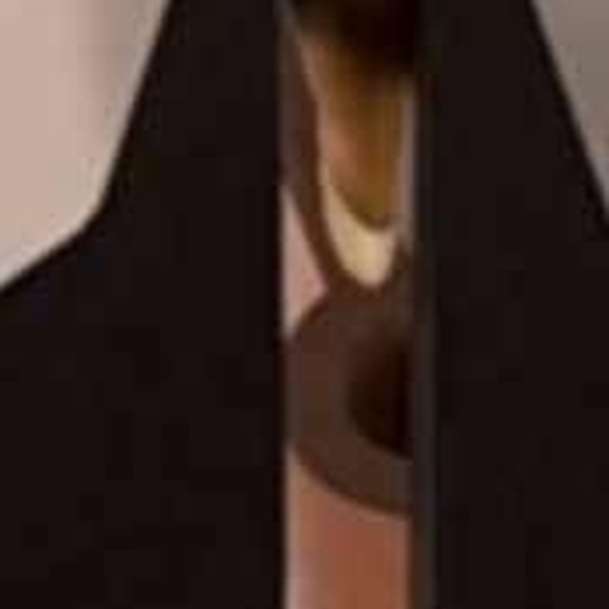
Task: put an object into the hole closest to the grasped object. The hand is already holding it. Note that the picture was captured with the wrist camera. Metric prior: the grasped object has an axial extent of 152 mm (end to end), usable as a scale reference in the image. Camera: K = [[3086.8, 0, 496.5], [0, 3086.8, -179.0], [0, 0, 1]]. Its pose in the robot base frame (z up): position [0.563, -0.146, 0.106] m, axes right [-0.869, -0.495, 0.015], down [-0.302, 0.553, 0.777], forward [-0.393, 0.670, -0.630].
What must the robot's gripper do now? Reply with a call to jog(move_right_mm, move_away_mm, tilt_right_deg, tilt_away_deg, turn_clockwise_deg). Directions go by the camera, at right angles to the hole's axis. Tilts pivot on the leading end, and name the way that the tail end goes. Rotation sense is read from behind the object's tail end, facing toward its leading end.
jog(3.2, -4.2, -1, 1, 0)
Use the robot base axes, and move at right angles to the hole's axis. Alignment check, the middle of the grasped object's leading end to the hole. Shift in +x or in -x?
-x
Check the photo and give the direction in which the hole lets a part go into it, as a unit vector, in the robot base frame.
[-0.48, 0.88, 0.00]
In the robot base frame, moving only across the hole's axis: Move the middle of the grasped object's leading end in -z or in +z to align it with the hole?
+z
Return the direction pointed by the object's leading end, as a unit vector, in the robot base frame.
[-0.47, 0.88, -0.02]
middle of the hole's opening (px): (421, 384)
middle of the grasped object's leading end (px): (357, 263)
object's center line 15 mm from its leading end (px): (357, 105)
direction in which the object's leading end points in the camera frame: [-0.03, 0.61, 0.79]
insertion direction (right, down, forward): [-0.02, 0.63, 0.78]
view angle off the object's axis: 30°
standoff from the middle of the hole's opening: 0.0054 m
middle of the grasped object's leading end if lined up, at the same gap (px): (421, 332)
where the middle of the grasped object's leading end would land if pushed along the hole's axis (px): (360, 316)
